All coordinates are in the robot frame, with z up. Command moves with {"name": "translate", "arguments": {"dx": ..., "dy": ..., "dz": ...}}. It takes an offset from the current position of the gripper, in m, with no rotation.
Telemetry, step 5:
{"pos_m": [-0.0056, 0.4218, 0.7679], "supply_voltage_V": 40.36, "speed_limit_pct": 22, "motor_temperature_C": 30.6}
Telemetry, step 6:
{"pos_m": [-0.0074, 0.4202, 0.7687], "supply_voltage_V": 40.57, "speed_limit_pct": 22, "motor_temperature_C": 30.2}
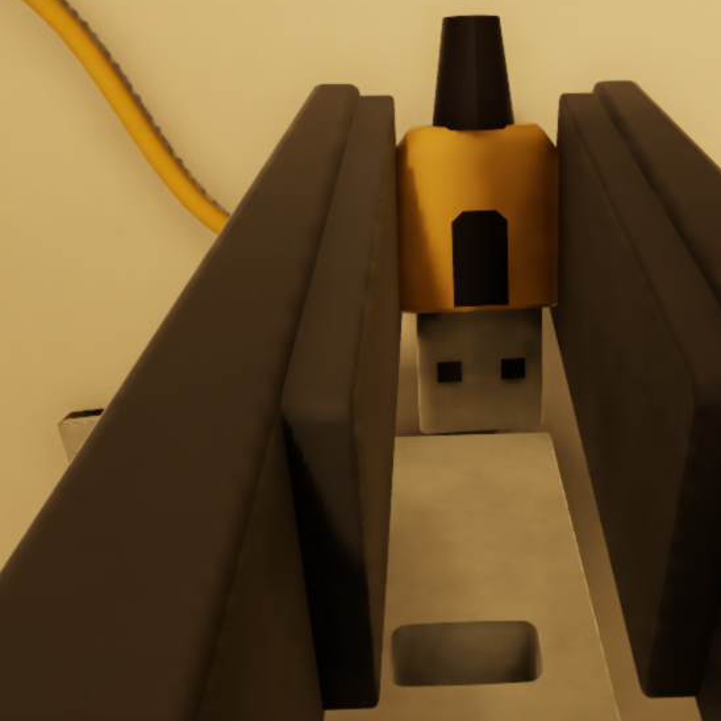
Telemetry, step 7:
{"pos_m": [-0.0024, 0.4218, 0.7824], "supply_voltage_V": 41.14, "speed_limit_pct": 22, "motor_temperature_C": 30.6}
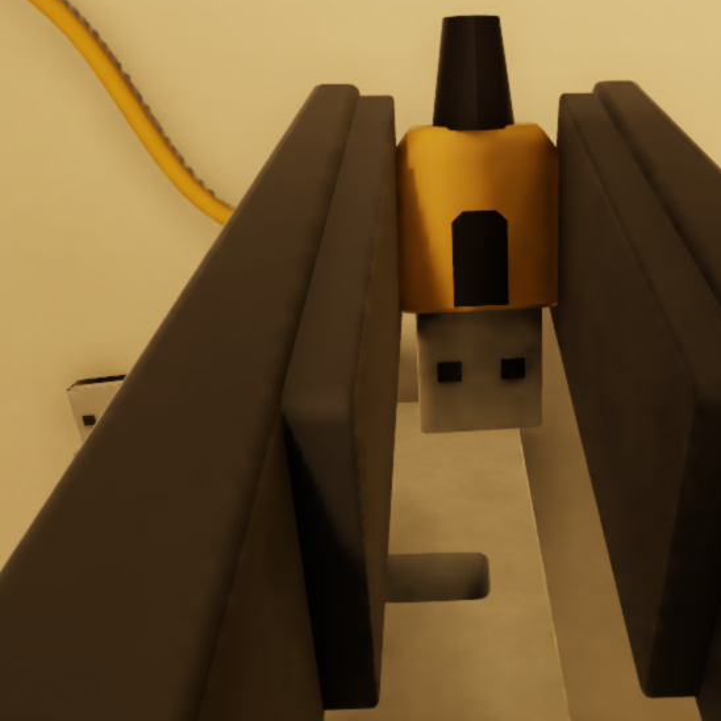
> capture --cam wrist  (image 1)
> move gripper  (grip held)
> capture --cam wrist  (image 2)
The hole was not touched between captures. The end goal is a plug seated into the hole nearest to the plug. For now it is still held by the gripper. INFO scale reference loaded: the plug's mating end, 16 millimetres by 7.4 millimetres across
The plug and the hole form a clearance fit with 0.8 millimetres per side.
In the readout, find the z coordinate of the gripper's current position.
0.7824
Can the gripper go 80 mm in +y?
{"name": "translate", "arguments": {"dx": 0.0000, "dy": 0.0800, "dz": 0.0000}}
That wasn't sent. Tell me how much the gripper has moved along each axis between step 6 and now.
[0.0050, 0.0016, 0.0137]
